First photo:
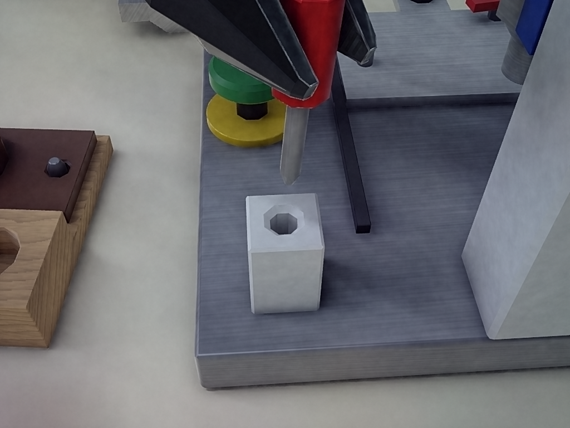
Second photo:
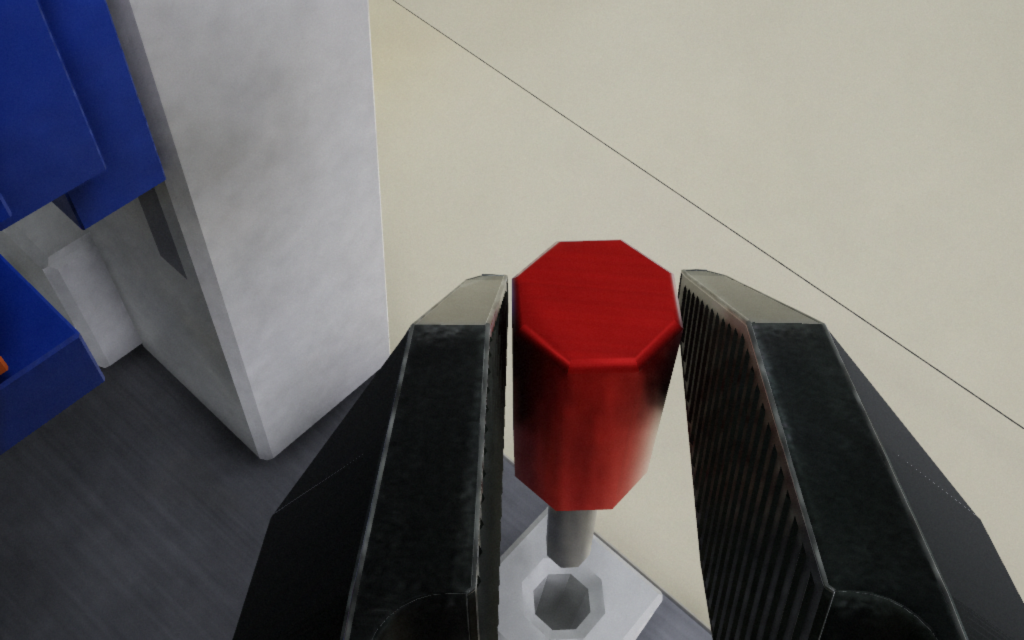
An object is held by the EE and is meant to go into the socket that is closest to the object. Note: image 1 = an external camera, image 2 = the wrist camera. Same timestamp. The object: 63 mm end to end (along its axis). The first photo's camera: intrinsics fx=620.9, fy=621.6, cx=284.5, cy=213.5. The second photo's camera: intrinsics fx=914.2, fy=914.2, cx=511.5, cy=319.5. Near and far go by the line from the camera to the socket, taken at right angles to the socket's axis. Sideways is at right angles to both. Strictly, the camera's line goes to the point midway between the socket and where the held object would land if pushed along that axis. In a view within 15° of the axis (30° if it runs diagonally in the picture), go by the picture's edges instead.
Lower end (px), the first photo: (288,183)
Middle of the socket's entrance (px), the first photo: (284,219)
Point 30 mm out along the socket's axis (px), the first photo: (284,151)
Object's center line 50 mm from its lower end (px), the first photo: (306,35)
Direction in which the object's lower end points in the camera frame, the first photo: [-0.08, 0.69, 0.72]
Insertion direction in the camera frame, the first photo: [-0.01, 0.66, 0.75]
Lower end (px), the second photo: (566,559)
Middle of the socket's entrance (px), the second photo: (563,597)
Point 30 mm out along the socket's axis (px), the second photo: (590,526)
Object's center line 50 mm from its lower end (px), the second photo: (587,374)
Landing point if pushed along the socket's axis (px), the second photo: (553,594)
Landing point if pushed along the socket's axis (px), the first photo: (288,217)
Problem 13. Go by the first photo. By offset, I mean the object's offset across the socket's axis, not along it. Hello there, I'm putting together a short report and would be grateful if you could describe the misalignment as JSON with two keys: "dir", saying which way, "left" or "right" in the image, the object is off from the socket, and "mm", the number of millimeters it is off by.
{"dir": "right", "mm": 1.3}
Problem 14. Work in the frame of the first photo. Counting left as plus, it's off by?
-1.3 mm
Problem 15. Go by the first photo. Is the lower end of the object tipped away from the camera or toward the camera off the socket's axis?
Toward
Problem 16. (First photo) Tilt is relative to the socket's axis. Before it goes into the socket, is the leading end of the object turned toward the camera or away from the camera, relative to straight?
toward
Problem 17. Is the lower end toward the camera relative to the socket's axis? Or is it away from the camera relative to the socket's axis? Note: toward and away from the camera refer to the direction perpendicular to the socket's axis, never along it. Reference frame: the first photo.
Away
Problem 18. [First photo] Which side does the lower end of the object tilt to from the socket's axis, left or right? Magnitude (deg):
Left, 4°
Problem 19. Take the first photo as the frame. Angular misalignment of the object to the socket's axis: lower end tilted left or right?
Left
